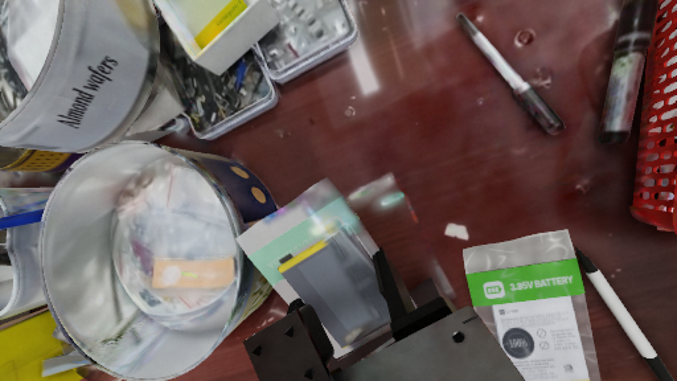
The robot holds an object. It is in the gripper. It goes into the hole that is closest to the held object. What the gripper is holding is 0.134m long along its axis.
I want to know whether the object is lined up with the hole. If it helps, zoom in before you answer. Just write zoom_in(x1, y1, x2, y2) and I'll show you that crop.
zoom_in(180, 91, 470, 381)
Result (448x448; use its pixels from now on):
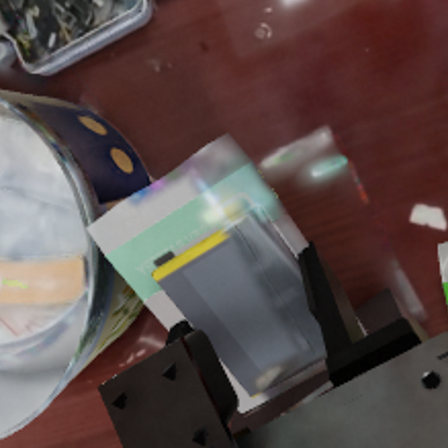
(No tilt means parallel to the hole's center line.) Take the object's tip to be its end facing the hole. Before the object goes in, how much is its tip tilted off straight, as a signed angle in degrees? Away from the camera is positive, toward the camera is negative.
+17°
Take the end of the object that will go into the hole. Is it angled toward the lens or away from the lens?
Away from the lens
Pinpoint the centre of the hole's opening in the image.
[302, 403]
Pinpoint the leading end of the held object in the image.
[307, 380]
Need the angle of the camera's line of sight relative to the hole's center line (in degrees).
67°
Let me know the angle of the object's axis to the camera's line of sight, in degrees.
51°
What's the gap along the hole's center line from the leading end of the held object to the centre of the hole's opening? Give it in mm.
6.3 mm
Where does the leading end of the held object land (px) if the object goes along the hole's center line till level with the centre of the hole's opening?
[315, 390]
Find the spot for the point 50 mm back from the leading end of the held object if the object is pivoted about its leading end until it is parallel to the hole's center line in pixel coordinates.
[247, 303]
